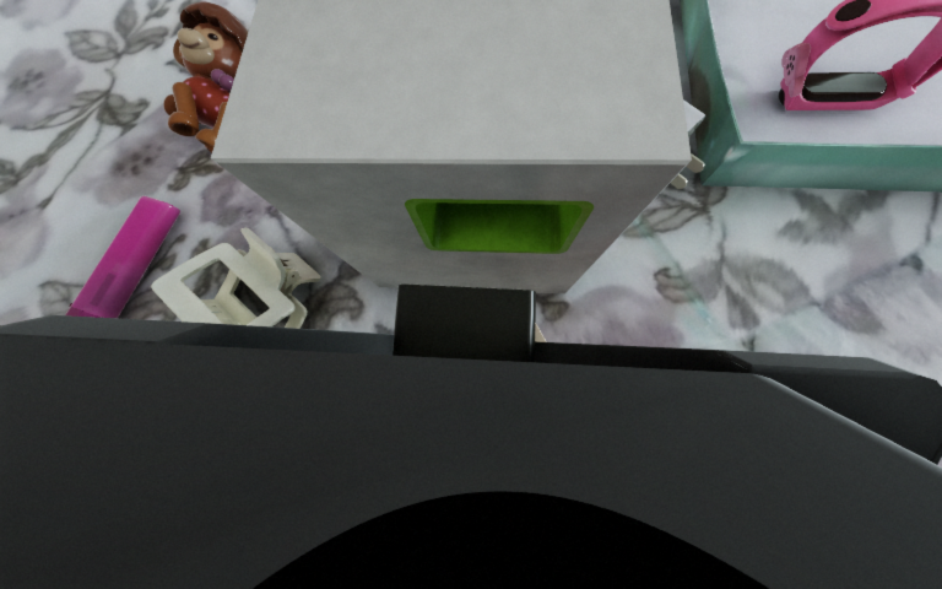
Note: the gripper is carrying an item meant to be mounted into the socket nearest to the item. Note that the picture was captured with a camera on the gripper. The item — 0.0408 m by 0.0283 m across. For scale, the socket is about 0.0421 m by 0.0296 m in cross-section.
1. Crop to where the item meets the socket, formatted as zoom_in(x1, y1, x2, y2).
zoom_in(290, 140, 600, 450)
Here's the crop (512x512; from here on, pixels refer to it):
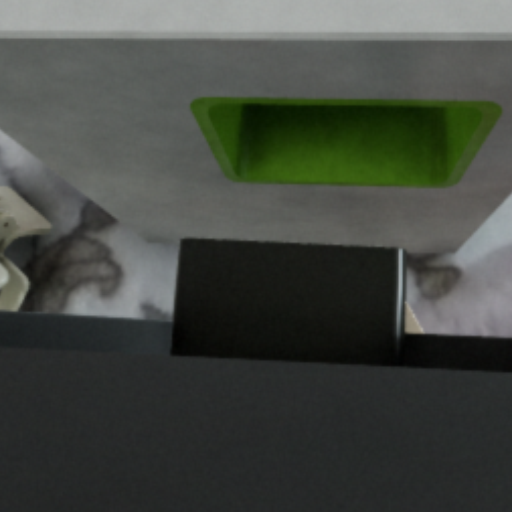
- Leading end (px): [293, 252]
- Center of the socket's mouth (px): [341, 149]
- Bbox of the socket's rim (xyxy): [202, 103, 488, 184]
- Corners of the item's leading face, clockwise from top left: [175, 235], [410, 246], [384, 266], [206, 257]
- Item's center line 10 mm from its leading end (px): [291, 302]
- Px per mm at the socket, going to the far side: 2.6
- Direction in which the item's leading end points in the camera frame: [0.05, -0.99, 0.14]
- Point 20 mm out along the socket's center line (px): [337, 260]
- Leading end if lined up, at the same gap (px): [338, 230]
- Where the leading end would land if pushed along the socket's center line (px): [297, 183]
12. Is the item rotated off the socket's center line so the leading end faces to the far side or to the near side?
Near side
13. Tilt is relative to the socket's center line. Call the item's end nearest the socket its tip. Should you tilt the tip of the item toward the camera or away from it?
away
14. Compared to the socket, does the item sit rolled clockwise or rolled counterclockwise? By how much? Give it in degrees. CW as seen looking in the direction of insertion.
3° clockwise
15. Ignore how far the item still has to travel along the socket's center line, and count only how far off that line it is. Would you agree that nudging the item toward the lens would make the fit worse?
No
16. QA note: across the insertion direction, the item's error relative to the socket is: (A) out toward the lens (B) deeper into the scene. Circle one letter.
B
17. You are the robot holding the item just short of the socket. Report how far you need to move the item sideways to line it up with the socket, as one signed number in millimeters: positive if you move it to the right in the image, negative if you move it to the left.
+8 mm
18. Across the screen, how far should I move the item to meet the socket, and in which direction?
8 mm to the right
